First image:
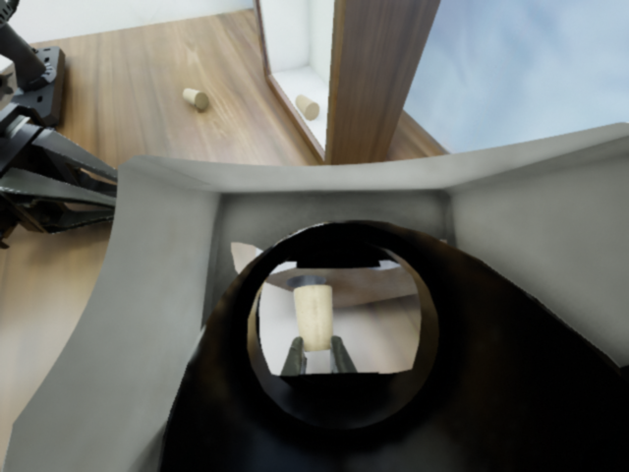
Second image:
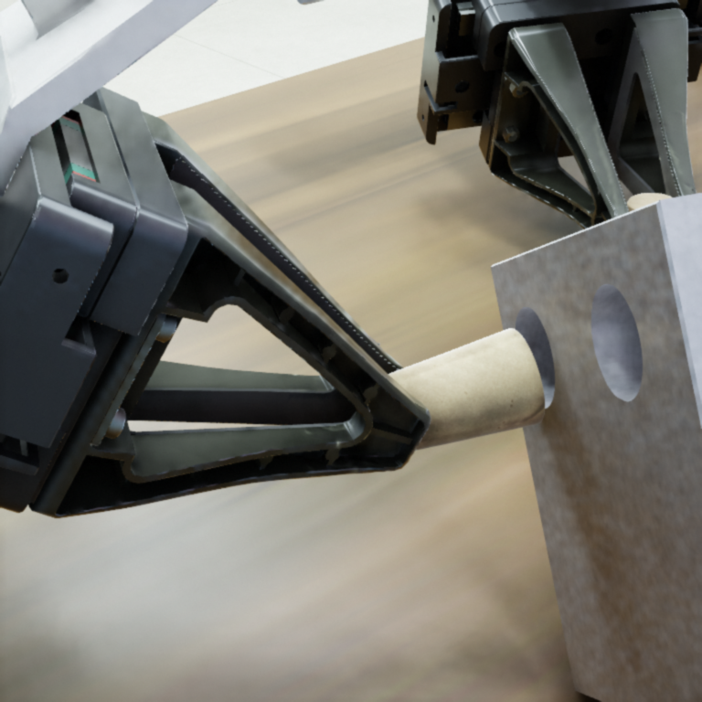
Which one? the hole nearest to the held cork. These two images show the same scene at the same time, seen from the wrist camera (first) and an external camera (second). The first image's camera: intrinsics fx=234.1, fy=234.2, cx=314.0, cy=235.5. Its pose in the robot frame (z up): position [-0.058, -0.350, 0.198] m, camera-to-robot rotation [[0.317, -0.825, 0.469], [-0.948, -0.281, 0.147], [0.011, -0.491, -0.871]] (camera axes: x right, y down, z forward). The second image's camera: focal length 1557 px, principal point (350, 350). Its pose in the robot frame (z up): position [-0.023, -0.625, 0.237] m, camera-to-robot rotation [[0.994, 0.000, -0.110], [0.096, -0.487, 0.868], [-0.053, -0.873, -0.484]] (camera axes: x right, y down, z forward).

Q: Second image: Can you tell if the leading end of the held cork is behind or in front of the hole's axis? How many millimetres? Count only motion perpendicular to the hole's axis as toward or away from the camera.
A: in front, 1.9 mm
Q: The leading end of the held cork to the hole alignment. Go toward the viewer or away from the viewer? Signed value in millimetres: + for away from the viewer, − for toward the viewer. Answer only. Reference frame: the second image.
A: +1.9
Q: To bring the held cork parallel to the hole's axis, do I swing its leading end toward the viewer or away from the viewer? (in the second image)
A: away
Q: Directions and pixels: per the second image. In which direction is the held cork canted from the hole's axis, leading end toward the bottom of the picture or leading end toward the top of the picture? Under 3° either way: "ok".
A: up
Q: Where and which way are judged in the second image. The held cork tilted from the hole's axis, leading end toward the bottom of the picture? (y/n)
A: no
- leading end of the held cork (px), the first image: (312, 289)
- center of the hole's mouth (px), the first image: (306, 282)
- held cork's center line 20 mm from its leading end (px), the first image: (315, 327)
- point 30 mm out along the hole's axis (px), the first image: (308, 341)
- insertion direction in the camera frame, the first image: [-0.06, -0.87, 0.49]
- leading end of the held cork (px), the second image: (524, 375)
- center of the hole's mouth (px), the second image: (534, 357)
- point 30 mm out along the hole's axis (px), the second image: (400, 384)
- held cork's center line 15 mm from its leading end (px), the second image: (459, 395)
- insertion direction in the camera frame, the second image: [0.96, -0.18, 0.23]
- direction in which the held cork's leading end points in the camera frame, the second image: [0.94, -0.27, 0.20]
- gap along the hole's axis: 3.5 mm
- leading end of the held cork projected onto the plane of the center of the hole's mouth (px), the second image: (540, 372)
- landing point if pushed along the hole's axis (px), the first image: (312, 282)
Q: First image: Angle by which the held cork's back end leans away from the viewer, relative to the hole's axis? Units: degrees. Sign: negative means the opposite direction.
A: +5
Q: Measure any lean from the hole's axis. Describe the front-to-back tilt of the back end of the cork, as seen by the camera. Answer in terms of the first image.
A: Leaning away from the camera
